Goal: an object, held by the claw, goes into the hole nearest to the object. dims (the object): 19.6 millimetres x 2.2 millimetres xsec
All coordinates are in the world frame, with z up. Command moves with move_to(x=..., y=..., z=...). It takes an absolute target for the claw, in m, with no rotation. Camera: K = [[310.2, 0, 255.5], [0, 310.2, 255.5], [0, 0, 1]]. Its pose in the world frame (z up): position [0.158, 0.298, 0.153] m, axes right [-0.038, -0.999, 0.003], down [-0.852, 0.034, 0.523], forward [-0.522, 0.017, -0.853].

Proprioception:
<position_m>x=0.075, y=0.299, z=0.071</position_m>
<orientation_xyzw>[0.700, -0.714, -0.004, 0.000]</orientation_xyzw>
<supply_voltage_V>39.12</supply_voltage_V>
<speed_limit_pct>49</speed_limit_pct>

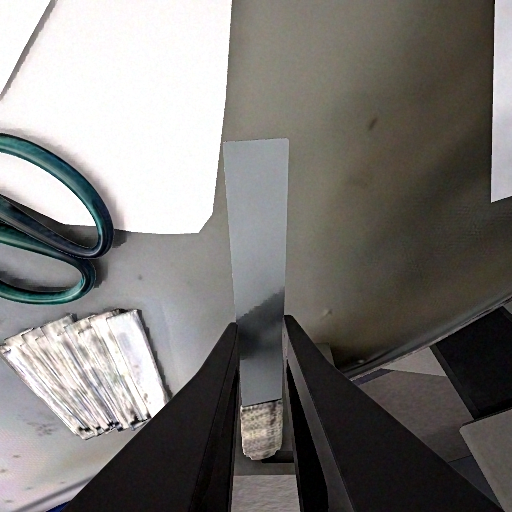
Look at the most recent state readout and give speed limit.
49%
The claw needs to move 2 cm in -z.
move_to(x=0.075, y=0.299, z=0.051)
